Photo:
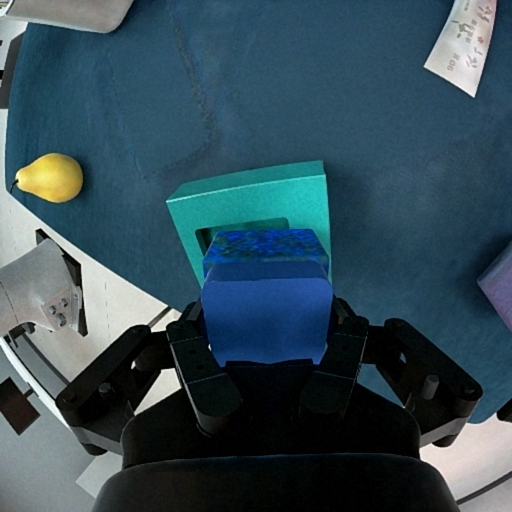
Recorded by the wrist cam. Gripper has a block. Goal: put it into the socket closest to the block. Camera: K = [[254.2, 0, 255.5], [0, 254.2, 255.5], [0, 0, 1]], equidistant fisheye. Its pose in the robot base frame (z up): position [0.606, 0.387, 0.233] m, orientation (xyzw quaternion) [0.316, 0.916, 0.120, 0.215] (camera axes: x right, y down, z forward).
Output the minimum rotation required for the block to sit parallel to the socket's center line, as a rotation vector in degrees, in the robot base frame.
[-5, 11, -4]

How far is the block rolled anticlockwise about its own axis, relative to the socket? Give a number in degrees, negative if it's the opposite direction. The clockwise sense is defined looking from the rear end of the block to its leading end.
-9

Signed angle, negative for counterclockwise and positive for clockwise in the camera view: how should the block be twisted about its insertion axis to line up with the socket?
-9°

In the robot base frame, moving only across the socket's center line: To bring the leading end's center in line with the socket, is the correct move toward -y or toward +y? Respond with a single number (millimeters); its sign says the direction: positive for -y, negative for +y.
9.3

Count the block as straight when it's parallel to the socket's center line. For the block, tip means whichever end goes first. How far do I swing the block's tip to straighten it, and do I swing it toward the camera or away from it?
12°, toward the camera

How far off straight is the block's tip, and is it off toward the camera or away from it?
12°, away from the camera

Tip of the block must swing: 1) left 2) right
2

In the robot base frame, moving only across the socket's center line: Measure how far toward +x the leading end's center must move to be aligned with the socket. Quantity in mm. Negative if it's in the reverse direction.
8.9

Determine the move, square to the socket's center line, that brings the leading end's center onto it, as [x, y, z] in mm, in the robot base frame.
[8.9, -9.3, 3.1]
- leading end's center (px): [265, 274]
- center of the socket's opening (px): [248, 262]
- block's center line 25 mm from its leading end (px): [266, 293]
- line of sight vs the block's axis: 28°
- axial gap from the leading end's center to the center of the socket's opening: 11.3 mm
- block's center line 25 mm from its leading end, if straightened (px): [263, 300]
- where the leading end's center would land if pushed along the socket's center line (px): [267, 264]
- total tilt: 13°
